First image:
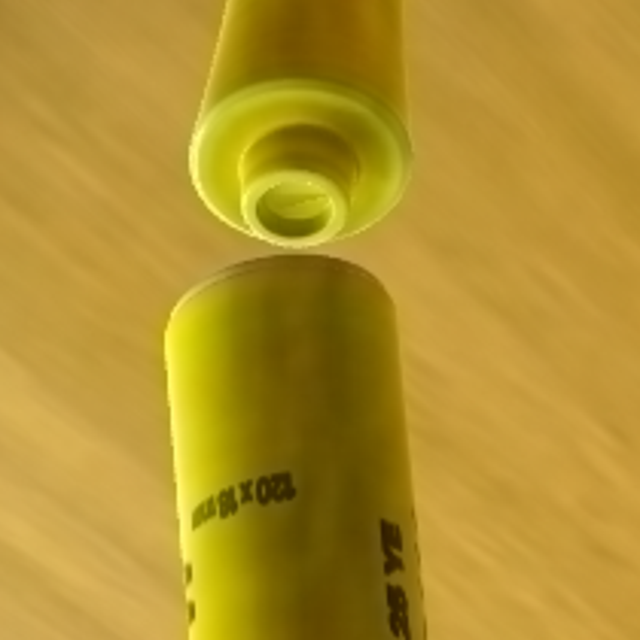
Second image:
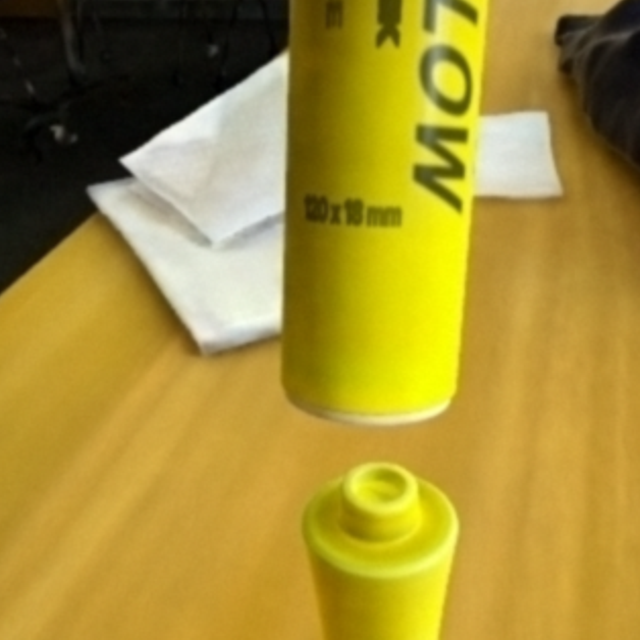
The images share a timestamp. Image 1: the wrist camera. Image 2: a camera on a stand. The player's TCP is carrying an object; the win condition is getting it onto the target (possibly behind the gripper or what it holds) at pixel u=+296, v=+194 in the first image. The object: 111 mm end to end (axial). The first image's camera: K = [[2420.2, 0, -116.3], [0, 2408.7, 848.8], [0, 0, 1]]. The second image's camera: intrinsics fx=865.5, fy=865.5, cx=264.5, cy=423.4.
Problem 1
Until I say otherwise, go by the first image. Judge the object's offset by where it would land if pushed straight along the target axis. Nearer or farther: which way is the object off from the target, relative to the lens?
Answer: Nearer

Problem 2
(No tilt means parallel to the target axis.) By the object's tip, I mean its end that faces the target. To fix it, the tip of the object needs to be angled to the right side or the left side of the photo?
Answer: It needs to be angled to the right side.

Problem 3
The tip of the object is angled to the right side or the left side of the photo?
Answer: It is angled to the left side.

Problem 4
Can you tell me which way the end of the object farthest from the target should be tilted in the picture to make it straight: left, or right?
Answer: Left

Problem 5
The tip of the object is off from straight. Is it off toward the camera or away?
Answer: toward

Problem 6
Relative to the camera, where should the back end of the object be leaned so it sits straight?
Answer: Toward the camera
